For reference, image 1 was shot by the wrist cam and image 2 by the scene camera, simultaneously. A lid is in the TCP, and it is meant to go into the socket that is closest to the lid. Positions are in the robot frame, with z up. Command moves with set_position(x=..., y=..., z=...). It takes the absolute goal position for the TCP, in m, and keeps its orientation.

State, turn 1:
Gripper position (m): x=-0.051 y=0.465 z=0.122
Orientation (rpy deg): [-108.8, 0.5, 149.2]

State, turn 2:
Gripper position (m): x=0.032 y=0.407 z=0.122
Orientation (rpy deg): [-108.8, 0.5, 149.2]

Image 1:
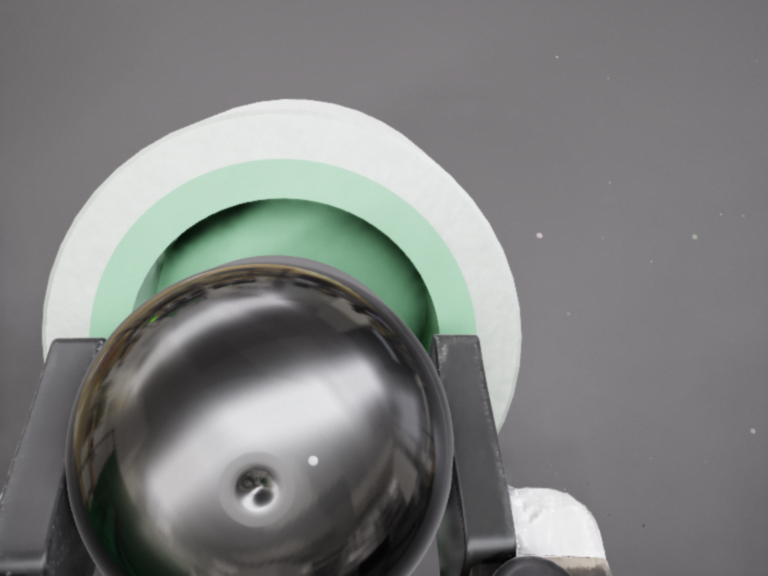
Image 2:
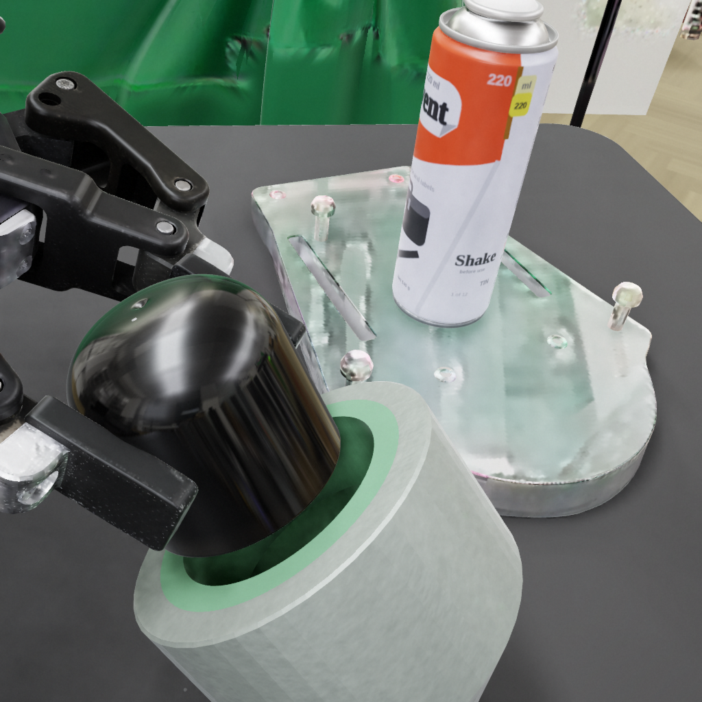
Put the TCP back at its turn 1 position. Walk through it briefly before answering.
Now at x=0.032 y=0.407 z=0.122
Move by x=-0.083 y=0.058 z=0.000
x: 0.032 - 0.083 = -0.051
y: 0.407 + 0.058 = 0.465
z: 0.122 + 0.000 = 0.122
So: set_position(x=-0.051, y=0.465, z=0.122)
